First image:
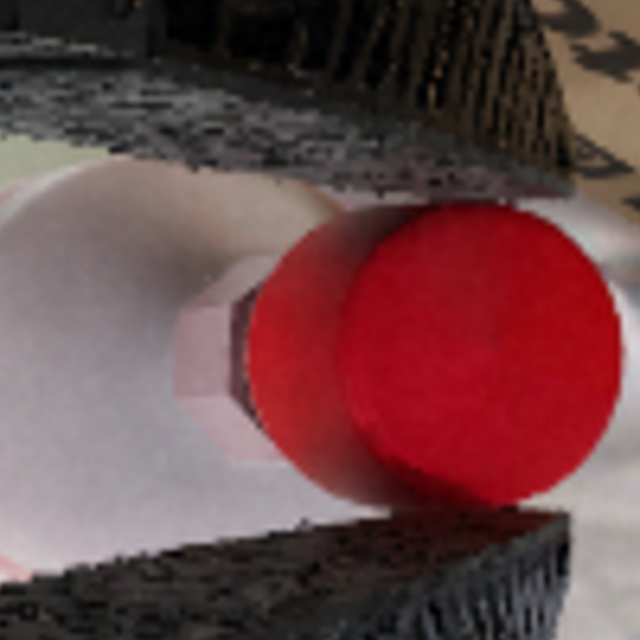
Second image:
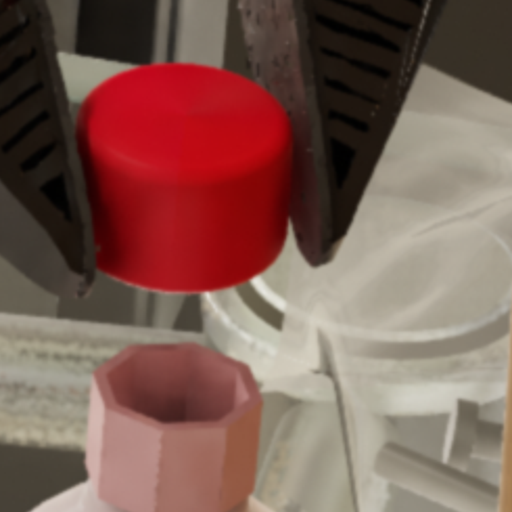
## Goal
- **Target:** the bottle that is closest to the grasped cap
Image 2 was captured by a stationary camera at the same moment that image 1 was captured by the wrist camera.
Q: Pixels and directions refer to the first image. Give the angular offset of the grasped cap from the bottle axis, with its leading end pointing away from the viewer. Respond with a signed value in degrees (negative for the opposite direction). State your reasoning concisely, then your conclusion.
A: Leading end at (391, 357)
10 mm back along its center line: (458, 355)
If it were straight, that would be at (449, 353)
The difference has a component of 8.2 px away from the viewer
At about 12.78 px/mm, that's 8.2 / 12.78 = 0.6 mm
Its rear end leans asin(0.6 / 10) = 3° that way, so its leading end points toward the viewer
Answer: -3
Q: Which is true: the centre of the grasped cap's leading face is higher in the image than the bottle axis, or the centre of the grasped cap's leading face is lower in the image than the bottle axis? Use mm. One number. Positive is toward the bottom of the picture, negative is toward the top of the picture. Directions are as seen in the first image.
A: 0.5
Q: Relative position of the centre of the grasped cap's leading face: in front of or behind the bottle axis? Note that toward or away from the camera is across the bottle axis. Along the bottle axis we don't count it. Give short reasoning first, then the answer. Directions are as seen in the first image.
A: The first image: leading end at (391, 357), bottle at (338, 356)
The second image: leading end at (175, 236), bottle at (179, 385)
Let g be the gap along the axis, d the offset away from the first image's camera, and s the offset downward in the first image
s ≈ 0.5 mm
In the first image it looks 3.7 mm out along the axis: 0.39 g + 0.92 d = 3.7
In the second image it looks 16.0 mm out along the axis: 0.85 g - 0.48 d - 0.2 s = 16.0
Solving: g = 17.1 mm, d = -3.2 mm
Answer: in front
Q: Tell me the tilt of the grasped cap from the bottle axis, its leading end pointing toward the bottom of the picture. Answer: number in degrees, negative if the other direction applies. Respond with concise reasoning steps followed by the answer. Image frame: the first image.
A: Leading end at (391, 357)
10 mm back along its center line: (458, 355)
If it were straight, that would be at (449, 353)
The difference has a component of 3.0 px toward the bottom of the picture
At about 13.2 px/mm, that's 3.0 / 13.2 = 0.2 mm
Its rear end leans asin(0.2 / 10) = 1° that way, so its leading end points toward the top of the picture
Answer: -1
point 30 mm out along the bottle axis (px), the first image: (508, 342)
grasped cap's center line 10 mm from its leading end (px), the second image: (182, 159)
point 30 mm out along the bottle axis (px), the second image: (198, 146)
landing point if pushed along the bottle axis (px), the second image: (164, 371)
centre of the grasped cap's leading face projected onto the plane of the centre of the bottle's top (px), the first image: (300, 364)
